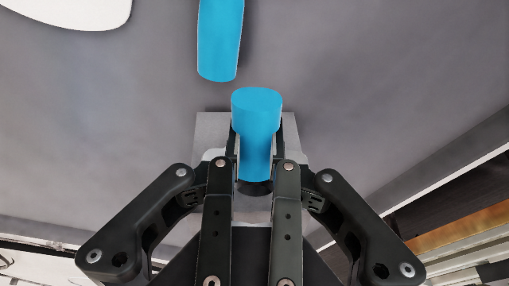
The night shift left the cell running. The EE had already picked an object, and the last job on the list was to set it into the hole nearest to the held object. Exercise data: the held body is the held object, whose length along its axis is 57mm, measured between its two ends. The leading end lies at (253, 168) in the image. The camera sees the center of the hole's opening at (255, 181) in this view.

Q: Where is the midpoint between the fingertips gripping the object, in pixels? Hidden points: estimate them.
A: (256, 126)

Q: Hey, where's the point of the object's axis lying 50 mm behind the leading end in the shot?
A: (258, 109)

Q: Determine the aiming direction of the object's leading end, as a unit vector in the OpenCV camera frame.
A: [-0.06, 0.72, 0.69]

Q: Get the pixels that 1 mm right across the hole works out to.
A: 1.4

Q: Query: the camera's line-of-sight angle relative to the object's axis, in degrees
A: 41°

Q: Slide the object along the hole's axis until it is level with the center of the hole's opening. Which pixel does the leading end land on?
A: (252, 177)

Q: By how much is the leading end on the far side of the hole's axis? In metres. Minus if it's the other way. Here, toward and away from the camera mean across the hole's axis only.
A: +0.0032

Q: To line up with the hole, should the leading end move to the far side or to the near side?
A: near side

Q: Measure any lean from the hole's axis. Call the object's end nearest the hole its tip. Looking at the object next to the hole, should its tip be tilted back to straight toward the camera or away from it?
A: Its tip should be tilted back away from the camera.

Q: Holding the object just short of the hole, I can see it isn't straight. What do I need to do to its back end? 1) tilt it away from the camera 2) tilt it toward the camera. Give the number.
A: 2

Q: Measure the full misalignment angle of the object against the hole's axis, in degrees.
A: 6°

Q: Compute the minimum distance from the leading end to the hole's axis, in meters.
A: 0.0037 m
